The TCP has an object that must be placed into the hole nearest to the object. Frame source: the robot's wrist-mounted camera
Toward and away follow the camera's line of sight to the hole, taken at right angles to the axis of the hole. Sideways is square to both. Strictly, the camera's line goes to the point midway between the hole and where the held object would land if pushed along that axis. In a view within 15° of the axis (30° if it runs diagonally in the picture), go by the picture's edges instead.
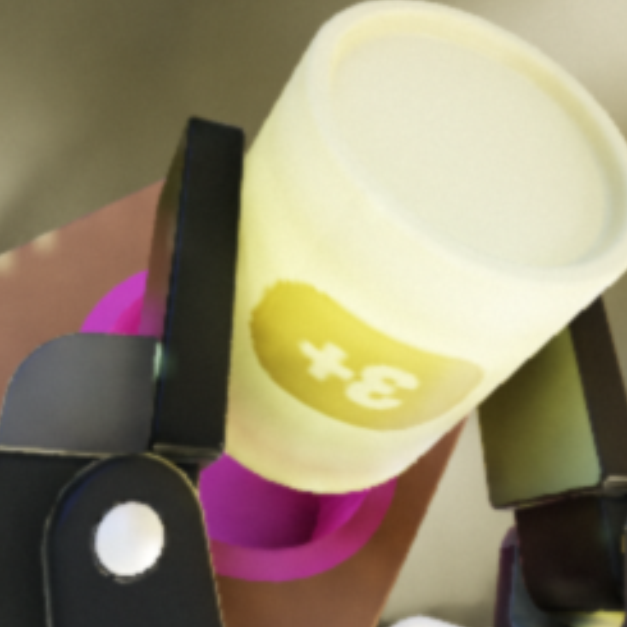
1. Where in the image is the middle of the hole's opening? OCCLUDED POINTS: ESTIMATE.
(248, 392)
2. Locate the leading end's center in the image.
(315, 335)
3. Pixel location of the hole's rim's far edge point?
(309, 314)
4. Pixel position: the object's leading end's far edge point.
(380, 246)
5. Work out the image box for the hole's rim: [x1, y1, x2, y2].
[97, 277, 378, 549]
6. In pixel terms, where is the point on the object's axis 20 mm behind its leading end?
(367, 269)
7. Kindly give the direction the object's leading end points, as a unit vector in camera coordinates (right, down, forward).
[-0.33, 0.57, 0.75]
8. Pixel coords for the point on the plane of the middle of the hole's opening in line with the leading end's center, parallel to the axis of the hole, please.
(269, 394)
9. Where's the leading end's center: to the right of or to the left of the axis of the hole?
right
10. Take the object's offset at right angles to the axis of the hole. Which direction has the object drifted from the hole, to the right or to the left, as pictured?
It has drifted to the right.
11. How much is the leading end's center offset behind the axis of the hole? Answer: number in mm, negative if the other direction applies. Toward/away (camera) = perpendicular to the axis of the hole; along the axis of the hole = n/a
2.5
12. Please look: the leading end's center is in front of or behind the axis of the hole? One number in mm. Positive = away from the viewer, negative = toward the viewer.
2.5
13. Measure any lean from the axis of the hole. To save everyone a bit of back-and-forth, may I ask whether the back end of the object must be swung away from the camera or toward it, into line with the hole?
Away
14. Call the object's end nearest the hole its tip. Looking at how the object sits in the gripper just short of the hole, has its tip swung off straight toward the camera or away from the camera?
Its tip has swung 14° away from the camera.
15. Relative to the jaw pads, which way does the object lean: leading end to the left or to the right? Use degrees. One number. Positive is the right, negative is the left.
2
